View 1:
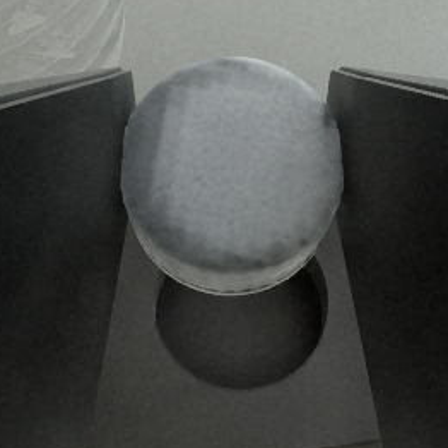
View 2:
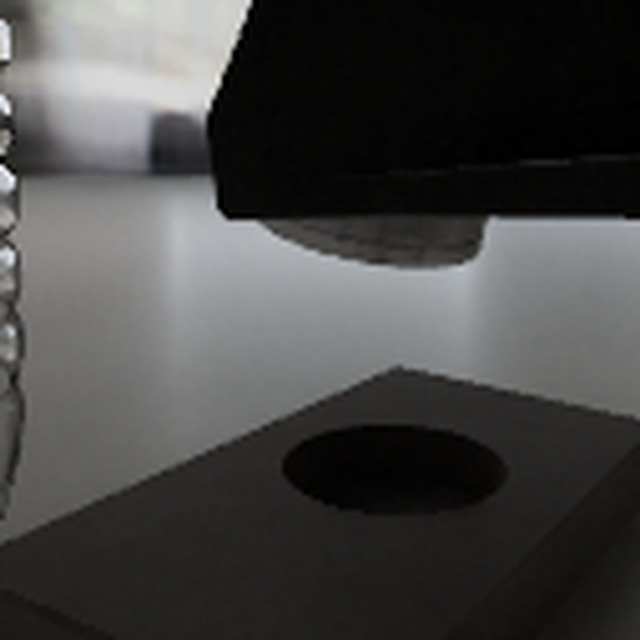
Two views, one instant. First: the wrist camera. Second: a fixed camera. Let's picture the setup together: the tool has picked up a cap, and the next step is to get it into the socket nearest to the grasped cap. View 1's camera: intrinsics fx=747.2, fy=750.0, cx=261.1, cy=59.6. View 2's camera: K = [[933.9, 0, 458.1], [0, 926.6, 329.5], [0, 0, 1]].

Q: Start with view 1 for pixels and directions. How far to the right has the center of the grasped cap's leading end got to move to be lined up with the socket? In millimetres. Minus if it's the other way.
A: 2.8
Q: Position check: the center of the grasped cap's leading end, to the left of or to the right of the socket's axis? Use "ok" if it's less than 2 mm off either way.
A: Left
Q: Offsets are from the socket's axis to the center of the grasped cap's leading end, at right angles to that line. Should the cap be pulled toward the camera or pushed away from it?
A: pulled
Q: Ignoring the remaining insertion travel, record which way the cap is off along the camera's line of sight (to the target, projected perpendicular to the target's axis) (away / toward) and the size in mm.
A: Away, 3.6 mm
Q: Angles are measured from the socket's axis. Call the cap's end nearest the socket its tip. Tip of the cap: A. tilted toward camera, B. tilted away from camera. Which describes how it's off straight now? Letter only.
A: B
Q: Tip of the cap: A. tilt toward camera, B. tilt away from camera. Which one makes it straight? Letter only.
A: A
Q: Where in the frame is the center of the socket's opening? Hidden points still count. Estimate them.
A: (241, 295)
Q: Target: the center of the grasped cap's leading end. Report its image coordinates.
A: (231, 189)
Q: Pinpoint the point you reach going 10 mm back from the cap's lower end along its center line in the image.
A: (232, 166)
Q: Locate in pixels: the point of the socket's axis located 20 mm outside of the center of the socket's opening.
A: (246, 249)
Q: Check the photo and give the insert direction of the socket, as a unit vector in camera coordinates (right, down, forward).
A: [-0.06, 0.60, 0.80]
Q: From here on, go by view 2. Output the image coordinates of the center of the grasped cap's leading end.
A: (369, 227)
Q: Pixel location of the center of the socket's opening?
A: (395, 464)
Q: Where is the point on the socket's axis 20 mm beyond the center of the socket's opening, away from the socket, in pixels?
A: (402, 320)
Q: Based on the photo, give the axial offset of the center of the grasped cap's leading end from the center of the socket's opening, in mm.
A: 31.7 mm
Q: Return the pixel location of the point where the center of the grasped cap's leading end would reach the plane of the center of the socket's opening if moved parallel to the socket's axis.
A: (361, 462)
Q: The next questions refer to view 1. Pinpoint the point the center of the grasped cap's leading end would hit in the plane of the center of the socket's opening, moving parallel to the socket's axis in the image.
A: (226, 273)
